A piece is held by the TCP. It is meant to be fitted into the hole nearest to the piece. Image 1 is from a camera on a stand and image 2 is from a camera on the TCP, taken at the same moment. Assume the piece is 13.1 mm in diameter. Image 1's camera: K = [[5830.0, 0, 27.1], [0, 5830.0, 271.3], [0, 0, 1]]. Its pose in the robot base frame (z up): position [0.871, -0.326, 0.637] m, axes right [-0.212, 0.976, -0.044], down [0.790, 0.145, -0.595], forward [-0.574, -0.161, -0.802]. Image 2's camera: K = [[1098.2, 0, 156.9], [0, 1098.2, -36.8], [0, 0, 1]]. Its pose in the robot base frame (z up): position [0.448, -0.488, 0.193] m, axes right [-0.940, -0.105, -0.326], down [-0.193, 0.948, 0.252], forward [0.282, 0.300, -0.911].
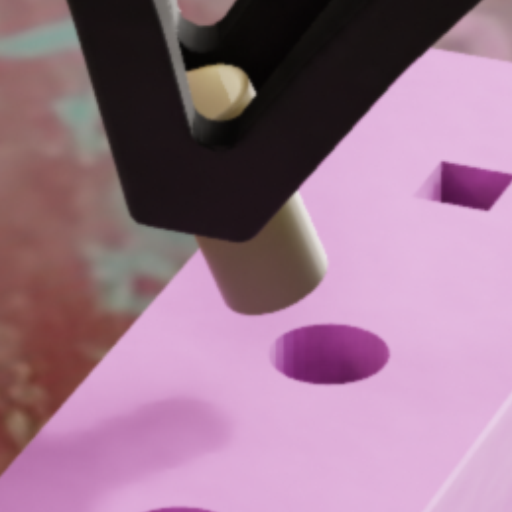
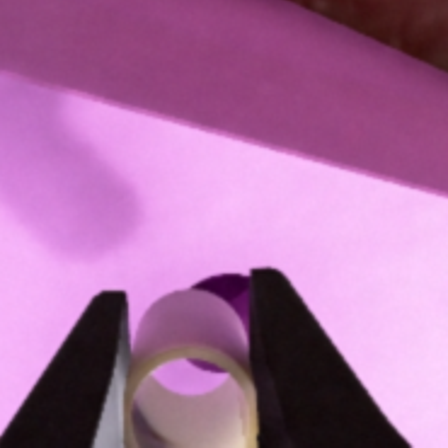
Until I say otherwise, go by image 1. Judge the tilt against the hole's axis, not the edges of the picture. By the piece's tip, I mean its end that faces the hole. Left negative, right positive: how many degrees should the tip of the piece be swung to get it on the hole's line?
-19°
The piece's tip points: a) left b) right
b
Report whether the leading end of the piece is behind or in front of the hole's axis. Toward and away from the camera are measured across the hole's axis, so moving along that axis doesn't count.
in front
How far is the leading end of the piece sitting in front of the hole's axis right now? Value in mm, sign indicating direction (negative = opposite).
+5.9
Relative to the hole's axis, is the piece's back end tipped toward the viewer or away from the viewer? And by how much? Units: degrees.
5° toward
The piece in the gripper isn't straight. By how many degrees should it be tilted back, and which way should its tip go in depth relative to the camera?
5°, tip toward the camera
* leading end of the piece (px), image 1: (275, 280)
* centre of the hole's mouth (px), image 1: (328, 354)
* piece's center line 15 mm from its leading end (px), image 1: (231, 180)
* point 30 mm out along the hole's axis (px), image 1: (327, 131)
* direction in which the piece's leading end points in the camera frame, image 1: [0.36, 0.77, 0.52]
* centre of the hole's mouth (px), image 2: (226, 323)
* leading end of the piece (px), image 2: (190, 346)
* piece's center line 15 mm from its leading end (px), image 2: (190, 383)
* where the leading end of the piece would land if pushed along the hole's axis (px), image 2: (178, 286)
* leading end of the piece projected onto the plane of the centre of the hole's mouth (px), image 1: (276, 379)
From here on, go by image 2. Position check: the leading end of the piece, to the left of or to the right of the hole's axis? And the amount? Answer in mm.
4.9 mm left
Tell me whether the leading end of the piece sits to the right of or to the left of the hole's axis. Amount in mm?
4.9 mm left
